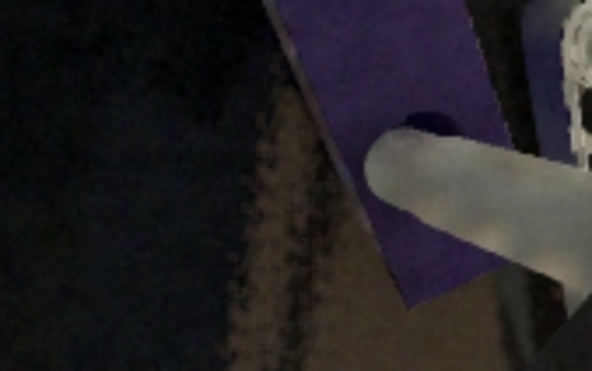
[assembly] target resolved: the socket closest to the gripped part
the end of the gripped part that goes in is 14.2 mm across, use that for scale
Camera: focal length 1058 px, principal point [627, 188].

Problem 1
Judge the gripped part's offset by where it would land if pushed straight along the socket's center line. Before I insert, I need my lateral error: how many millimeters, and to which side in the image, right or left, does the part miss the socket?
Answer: 7.4 mm, left
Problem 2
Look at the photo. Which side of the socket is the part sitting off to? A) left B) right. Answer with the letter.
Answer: A
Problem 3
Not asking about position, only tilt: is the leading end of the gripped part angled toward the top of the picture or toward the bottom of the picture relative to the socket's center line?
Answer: down
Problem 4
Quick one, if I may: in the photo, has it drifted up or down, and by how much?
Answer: Up, 3.5 mm
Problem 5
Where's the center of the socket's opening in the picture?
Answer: [425, 152]
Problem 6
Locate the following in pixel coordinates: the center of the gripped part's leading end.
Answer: [399, 165]
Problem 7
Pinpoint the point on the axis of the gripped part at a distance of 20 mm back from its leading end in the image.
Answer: [456, 185]
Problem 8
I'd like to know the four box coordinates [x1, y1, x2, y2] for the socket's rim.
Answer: [382, 111, 467, 191]
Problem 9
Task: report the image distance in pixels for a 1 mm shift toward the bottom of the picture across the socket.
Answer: 5.2
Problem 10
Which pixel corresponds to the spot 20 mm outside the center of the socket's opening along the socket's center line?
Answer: [457, 195]
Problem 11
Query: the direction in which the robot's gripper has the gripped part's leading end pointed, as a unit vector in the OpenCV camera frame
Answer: [-0.60, -0.16, 0.78]
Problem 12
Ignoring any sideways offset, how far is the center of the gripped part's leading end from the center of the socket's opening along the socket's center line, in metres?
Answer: 0.0122 m
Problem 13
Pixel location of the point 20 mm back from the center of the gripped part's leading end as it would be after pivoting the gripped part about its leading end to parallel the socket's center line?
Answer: [431, 214]
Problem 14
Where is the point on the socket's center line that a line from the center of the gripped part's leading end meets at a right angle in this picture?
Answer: [444, 177]
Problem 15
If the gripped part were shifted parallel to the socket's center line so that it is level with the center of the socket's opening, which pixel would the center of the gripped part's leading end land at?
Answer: [382, 140]
